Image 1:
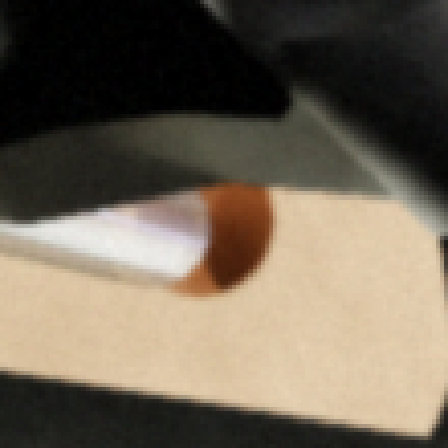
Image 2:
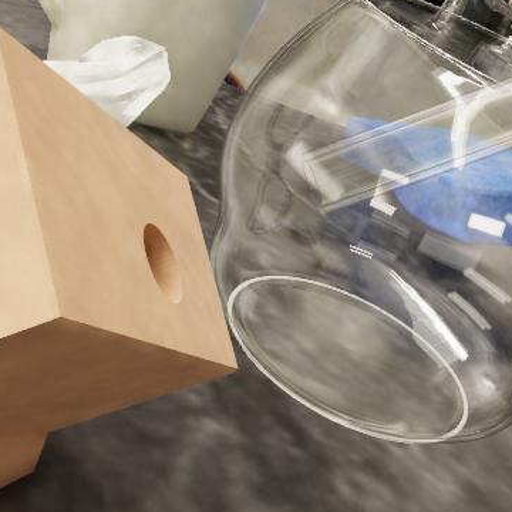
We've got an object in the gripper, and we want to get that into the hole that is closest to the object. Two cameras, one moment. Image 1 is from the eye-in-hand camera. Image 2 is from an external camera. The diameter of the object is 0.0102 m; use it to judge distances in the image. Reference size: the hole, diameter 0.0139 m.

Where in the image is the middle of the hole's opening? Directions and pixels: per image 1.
[198, 221]

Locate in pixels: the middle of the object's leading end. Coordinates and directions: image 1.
[151, 227]

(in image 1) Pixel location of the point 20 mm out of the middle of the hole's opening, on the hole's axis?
[143, 205]

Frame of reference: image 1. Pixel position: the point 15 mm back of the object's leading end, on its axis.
[105, 213]

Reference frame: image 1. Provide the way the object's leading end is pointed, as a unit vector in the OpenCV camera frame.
[0.37, 0.09, 0.93]

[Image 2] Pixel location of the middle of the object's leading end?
[312, 185]

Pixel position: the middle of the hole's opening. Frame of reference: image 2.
[163, 263]

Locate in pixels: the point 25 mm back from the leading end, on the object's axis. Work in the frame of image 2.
[468, 128]

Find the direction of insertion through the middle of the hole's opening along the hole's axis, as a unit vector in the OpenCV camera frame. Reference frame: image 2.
[-0.92, 0.31, 0.23]

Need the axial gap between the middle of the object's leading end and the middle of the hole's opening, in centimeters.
2.8 cm

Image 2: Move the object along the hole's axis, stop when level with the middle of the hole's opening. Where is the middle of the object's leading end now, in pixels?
[154, 243]

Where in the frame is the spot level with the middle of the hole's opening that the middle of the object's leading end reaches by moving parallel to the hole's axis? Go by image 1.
[227, 248]

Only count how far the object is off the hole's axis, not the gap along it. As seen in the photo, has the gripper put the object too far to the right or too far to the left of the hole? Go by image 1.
It has put it too far to the right.

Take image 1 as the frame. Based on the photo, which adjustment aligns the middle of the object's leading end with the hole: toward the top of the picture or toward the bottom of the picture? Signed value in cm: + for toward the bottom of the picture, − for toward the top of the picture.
-0.3
